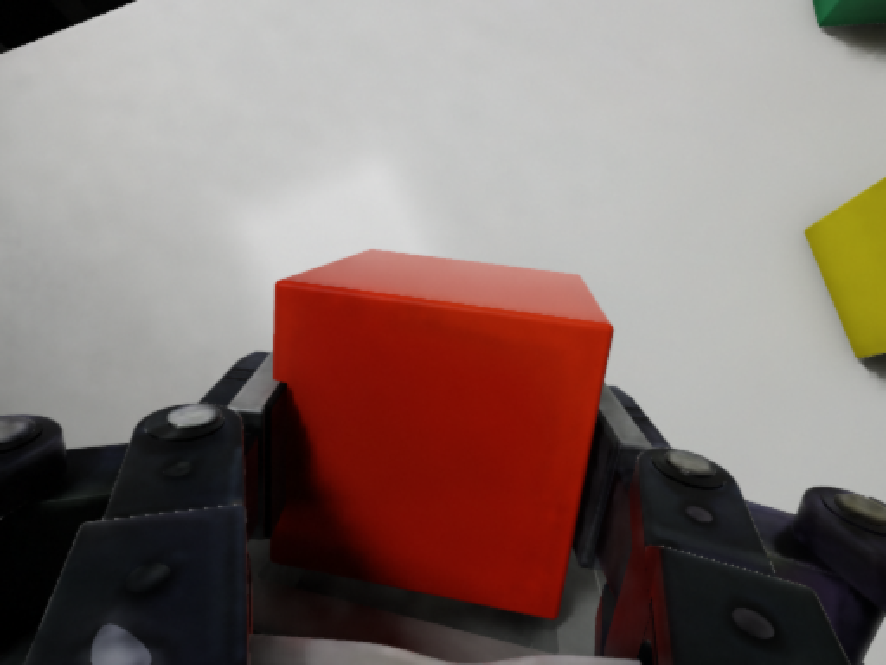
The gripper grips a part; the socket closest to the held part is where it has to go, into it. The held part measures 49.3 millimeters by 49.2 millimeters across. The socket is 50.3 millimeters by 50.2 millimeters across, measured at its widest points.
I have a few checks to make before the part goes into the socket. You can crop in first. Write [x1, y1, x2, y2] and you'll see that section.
[180, 135, 710, 665]
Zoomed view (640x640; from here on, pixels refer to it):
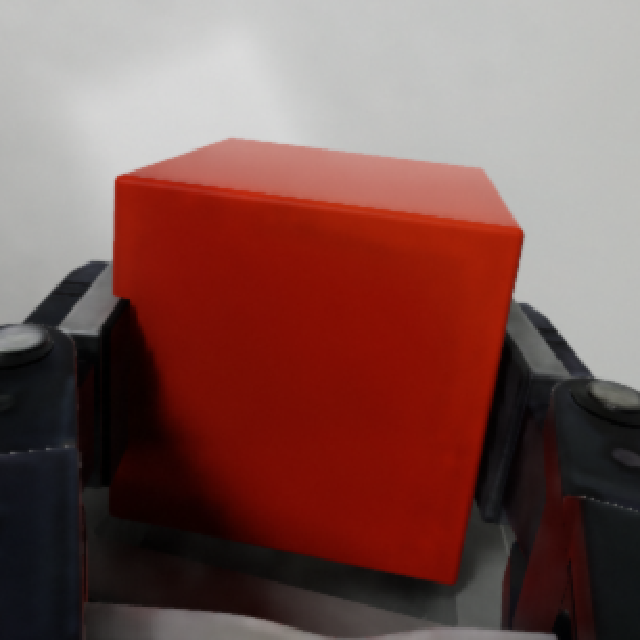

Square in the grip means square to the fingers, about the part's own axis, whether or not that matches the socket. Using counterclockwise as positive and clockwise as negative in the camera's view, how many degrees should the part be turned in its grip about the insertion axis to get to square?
+10°

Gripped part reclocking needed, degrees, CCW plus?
+10°

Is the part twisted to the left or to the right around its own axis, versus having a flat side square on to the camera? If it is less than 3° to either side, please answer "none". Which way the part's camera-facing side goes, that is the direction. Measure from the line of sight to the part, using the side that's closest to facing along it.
Left
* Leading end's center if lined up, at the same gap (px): (303, 458)
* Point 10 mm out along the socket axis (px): (309, 427)
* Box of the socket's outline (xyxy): [91, 391, 458, 628]
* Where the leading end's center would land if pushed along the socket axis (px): (302, 474)

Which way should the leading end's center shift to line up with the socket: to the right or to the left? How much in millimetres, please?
0.2 mm left

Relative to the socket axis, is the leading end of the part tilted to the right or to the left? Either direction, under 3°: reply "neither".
Right

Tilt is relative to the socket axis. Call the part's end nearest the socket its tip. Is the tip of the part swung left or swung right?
It's swung right.
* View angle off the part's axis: 56°
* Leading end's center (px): (306, 452)

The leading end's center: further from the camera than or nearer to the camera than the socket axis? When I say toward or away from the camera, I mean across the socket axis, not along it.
Further

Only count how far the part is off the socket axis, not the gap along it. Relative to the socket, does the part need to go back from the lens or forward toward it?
Forward toward the lens, 2.2 mm.

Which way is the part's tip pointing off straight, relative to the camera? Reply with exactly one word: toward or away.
away
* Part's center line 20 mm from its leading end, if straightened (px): (327, 343)

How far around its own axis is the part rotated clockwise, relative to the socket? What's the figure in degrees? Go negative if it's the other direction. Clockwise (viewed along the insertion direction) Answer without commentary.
+1

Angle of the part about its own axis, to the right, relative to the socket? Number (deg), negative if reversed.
-1
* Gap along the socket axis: 4.3 mm
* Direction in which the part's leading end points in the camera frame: [-0.10, 0.96, 0.26]
